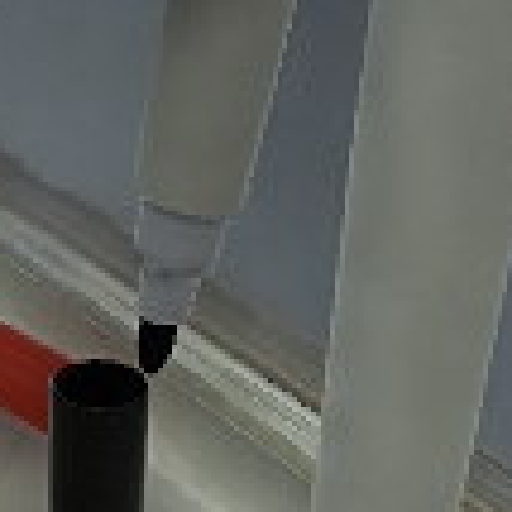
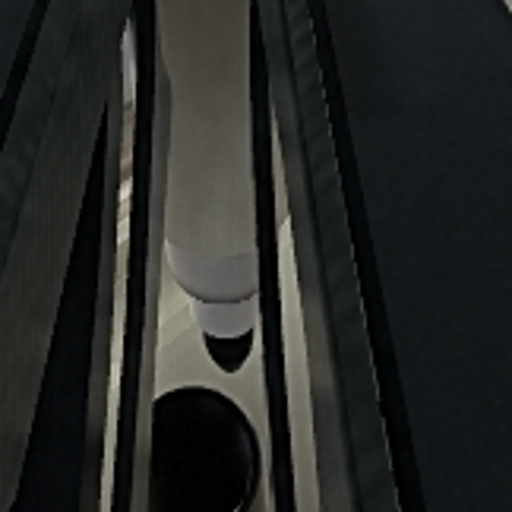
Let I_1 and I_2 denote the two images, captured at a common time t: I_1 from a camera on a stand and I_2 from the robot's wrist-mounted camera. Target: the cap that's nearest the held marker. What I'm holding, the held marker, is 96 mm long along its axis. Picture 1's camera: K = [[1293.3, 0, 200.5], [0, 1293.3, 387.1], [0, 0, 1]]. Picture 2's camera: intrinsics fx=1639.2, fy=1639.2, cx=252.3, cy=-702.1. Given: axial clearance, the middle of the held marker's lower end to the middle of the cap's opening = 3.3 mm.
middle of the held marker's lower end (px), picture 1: (148, 373)
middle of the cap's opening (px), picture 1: (99, 383)
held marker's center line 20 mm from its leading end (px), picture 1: (187, 194)
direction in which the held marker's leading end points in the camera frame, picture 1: [-0.20, 0.84, 0.51]
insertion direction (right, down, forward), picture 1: [-0.04, 0.85, 0.52]
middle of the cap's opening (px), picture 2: (190, 462)
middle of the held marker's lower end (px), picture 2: (230, 363)
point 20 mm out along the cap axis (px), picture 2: (175, 343)
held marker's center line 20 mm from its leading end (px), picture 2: (220, 189)
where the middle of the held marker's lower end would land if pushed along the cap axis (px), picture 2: (232, 382)
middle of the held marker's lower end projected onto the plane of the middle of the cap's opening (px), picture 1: (148, 401)
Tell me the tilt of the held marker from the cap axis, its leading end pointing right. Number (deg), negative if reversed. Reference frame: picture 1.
-9.7
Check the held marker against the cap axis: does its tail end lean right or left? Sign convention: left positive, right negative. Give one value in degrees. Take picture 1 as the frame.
-9.7
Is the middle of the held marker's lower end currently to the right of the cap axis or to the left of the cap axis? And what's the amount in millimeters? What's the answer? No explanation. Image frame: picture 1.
5.1 mm right
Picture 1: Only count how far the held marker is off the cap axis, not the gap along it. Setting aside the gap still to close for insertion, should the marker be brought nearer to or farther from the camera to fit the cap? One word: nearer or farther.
farther
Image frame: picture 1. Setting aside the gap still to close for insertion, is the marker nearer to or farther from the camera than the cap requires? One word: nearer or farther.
nearer
